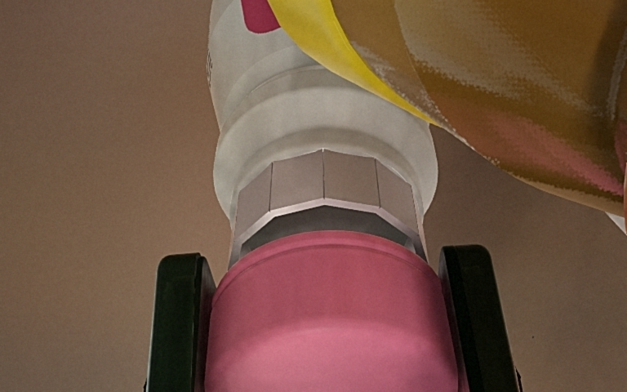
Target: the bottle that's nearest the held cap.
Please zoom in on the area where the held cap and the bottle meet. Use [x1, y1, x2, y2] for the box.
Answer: [110, 2, 500, 392]
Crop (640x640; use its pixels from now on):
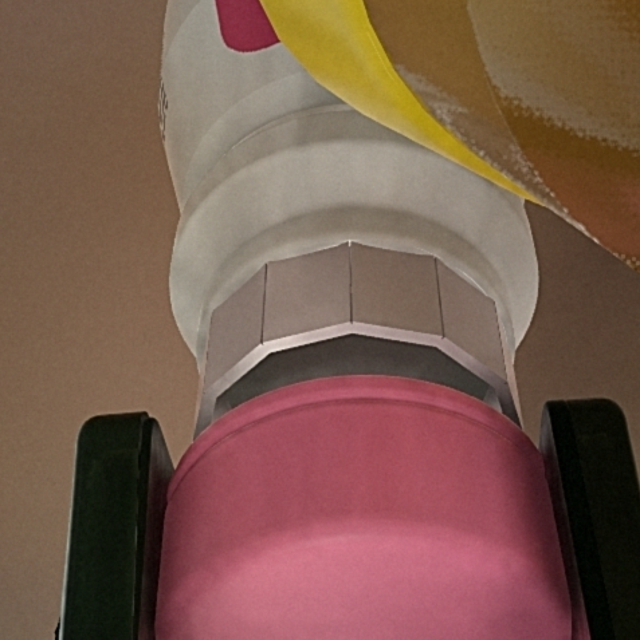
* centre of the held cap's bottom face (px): (359, 509)
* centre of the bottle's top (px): (357, 447)
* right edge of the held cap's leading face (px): (553, 504)
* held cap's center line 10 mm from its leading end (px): (362, 589)
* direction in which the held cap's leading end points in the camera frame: [-0.01, -0.64, 0.76]
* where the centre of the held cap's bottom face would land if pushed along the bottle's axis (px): (359, 484)

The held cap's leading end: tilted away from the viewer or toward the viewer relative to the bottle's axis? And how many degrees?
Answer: 0.9° away

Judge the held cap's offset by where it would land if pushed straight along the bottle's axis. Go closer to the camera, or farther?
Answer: Closer.

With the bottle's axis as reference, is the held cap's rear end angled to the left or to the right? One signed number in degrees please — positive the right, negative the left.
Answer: 0.6

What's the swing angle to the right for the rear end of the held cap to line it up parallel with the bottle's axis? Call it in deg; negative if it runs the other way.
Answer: -0.6
